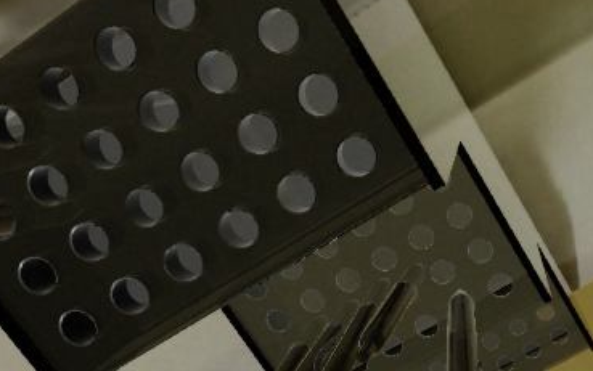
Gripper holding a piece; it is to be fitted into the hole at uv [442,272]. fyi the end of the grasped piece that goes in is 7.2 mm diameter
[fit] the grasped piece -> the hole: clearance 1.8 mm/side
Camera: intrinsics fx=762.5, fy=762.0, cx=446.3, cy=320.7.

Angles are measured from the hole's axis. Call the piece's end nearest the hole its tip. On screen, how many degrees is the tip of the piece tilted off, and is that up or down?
3.0°, up

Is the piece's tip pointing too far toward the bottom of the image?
No

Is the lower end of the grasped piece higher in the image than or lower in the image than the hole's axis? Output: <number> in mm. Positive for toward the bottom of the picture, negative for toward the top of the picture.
-1

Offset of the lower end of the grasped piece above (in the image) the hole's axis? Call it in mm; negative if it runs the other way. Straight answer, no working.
1

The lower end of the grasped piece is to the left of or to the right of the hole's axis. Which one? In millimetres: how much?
Right, 10 mm
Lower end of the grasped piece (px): (460, 293)
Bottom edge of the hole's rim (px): (442, 284)
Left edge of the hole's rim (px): (430, 272)
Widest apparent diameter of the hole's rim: 23 px
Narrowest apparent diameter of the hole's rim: 22 px
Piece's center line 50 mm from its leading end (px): (461, 338)

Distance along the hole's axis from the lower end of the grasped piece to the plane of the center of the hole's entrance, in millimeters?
Can't tell exactly when looking along the axis: probably 9 to 45 mm. A look from the side would help.
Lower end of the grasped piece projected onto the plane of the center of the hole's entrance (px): (463, 271)
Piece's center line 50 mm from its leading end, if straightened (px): (456, 331)
